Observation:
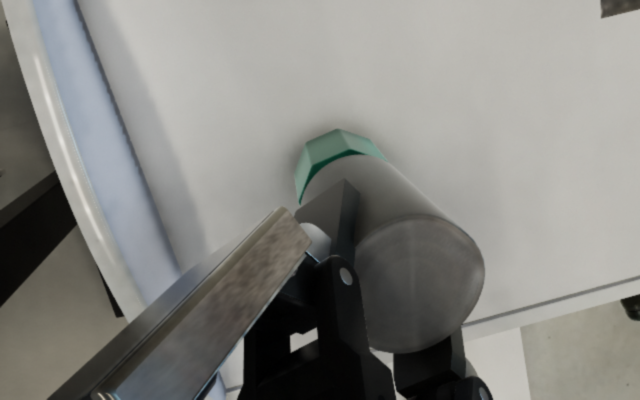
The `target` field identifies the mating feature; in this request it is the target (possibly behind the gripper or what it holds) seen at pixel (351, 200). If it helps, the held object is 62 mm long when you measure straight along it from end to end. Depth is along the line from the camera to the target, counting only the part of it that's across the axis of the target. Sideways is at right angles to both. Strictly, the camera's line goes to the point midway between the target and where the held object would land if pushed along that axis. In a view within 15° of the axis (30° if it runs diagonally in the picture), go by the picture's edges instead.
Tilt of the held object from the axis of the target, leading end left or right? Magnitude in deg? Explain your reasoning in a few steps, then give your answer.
Leading end at (355, 208)
50 mm back along its center line: (396, 268)
If it were straight, that would be at (380, 265)
The difference has a component of 13.8 px right
At about 3.39 px/mm, that's 13.8 / 3.39 = 4.1 mm
Its rear end leans asin(4.1 / 50) = 5° that way, so its leading end points left
So: 5 degrees left
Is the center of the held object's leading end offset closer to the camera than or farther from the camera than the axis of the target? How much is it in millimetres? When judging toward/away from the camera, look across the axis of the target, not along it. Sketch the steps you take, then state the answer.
Leading end at (355, 208), target at (351, 200)
Gap along the axis ≈ 2.8 mm
Pushed straight on, it lands at (354, 205)
Its miss has a component of 6.3 px farther from the camera
Scale that way ≈ 2.43 px/mm
Offset = 6.3 / 2.43 = 2.6 mm
So: 2.6 mm farther
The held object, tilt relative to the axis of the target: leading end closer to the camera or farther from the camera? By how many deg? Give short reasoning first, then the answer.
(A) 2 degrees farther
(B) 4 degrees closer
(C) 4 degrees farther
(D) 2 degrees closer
Leading end at (355, 208)
50 mm back along its center line: (396, 268)
If it were straight, that would be at (380, 265)
The difference has a component of 10.5 px farther from the camera
At about 3.02 px/mm, that's 10.5 / 3.02 = 3.5 mm
Its rear end leans asin(3.5 / 50) = 4° that way, so its leading end points closer to the camera
So: B
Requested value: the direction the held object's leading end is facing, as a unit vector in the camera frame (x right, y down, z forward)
[-0.19, -0.35, 0.92]
